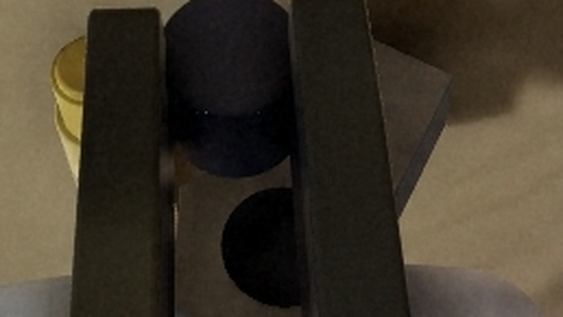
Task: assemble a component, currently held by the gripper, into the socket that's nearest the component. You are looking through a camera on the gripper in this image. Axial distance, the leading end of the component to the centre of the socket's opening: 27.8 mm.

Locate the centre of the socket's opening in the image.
[283, 244]

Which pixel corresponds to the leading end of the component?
[235, 113]

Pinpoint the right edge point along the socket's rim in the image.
[346, 241]

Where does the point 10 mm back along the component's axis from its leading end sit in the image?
[231, 70]

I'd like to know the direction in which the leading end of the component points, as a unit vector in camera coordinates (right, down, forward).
[0.08, 0.61, 0.79]

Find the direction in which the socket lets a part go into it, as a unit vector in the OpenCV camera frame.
[0.09, 0.68, 0.73]

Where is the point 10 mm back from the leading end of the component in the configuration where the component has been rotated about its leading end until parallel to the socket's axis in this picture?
[230, 63]

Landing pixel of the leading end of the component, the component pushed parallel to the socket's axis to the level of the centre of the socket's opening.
[245, 224]

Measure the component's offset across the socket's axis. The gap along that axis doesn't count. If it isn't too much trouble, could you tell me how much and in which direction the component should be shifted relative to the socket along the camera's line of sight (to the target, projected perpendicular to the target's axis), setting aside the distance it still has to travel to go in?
3 mm toward the camera

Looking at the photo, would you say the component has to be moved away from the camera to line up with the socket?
No

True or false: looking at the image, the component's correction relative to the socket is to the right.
True

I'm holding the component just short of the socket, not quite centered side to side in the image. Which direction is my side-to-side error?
Leftward.

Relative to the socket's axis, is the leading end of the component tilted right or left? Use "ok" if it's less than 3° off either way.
ok

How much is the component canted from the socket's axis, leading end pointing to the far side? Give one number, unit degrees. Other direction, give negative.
5

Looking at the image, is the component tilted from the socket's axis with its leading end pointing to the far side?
Yes
